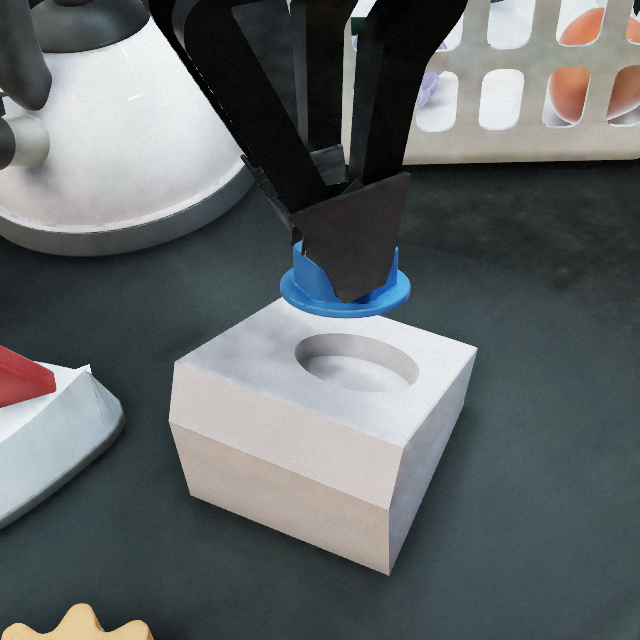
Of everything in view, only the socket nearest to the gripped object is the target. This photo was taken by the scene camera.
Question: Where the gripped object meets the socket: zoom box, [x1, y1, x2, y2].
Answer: [190, 210, 480, 500]
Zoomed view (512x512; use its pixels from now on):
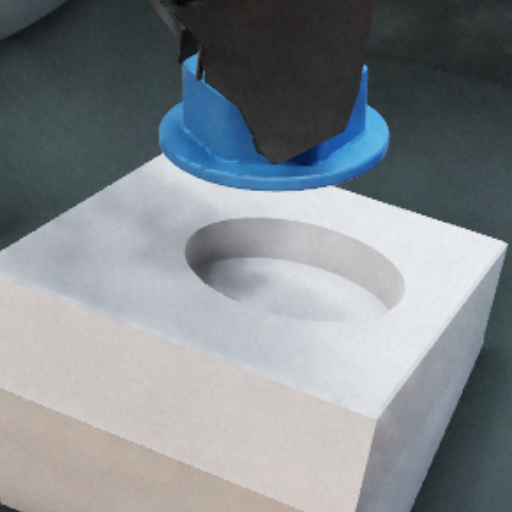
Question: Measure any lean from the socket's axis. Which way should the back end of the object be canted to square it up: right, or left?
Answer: It should be canted right.
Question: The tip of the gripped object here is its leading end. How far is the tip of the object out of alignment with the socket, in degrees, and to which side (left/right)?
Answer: 9 degrees, right
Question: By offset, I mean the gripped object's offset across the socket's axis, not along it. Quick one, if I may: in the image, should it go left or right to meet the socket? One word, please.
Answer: right
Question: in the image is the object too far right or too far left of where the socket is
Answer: too far left
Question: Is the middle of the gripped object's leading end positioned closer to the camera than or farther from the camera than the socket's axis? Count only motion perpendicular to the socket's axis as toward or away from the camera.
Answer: closer
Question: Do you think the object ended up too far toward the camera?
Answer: Yes
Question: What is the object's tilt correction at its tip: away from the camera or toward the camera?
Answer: The tip needs 5° toward the camera.
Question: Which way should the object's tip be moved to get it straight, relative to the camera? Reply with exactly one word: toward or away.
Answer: toward
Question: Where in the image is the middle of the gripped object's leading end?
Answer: (273,141)
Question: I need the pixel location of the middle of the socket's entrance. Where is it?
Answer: (295,266)
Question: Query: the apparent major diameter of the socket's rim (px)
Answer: 224
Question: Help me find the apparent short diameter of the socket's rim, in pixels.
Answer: 96
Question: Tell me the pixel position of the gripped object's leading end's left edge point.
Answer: (160,135)
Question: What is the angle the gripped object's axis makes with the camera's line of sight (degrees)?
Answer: 65
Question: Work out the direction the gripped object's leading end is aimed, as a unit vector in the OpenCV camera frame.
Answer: [0.00, 0.89, 0.46]
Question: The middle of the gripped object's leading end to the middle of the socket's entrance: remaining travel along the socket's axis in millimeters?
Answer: 21.5 mm
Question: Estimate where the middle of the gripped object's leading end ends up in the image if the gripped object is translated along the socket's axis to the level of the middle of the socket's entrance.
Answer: (249,268)
